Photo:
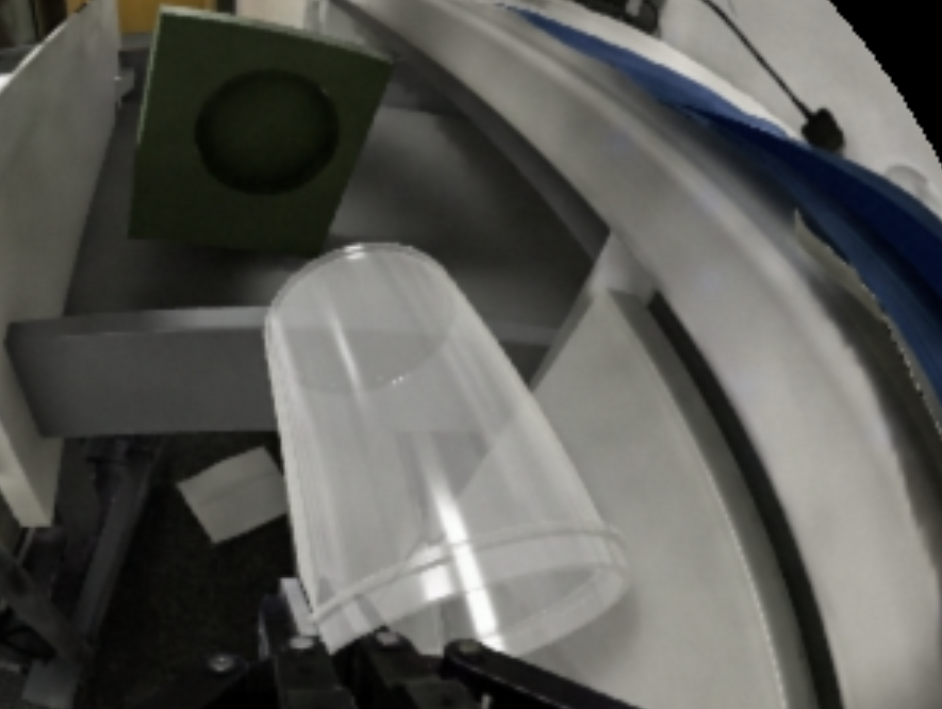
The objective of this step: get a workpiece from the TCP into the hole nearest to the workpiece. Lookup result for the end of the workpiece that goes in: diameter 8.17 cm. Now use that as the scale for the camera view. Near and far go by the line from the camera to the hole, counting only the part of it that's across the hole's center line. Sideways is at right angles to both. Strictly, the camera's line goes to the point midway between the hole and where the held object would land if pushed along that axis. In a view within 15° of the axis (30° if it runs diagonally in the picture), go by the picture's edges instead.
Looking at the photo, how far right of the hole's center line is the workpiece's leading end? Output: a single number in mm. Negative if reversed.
1

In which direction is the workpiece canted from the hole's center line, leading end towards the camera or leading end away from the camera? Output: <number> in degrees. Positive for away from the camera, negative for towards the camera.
0

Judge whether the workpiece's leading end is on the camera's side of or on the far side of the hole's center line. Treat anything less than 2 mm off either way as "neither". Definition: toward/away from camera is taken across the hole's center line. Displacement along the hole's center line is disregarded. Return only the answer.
far side

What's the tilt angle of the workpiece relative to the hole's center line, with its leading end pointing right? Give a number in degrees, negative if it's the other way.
0
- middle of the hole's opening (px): (268, 134)
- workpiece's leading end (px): (362, 323)
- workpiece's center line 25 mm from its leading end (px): (381, 367)

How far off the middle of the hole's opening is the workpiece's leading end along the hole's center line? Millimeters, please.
Can't tell exactly from this far: roughly 134 to 170 mm. A closer look would help.
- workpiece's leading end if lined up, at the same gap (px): (347, 294)
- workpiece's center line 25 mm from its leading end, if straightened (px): (380, 367)
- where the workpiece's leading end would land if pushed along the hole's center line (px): (282, 156)
